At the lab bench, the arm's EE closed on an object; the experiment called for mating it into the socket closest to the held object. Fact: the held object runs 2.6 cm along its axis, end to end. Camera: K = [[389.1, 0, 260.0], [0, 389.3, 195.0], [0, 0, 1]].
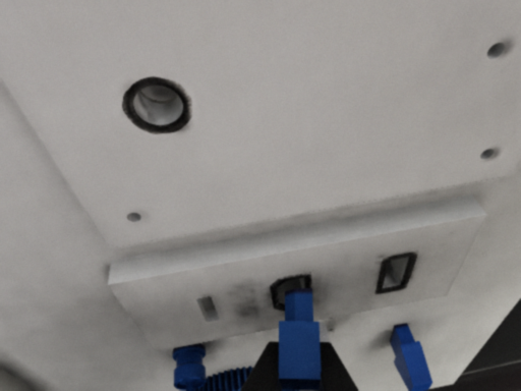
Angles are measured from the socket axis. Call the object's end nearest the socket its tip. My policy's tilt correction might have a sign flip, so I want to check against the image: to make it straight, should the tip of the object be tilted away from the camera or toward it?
The tip should be tilted away from the camera.
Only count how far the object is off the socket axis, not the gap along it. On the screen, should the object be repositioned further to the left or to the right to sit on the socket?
It should be repositioned further to the left.
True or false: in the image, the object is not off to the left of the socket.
True
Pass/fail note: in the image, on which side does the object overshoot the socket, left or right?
Right
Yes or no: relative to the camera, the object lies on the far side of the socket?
No
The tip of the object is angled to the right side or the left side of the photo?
It is angled to the right side.
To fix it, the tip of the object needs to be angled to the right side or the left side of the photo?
It needs to be angled to the left side.
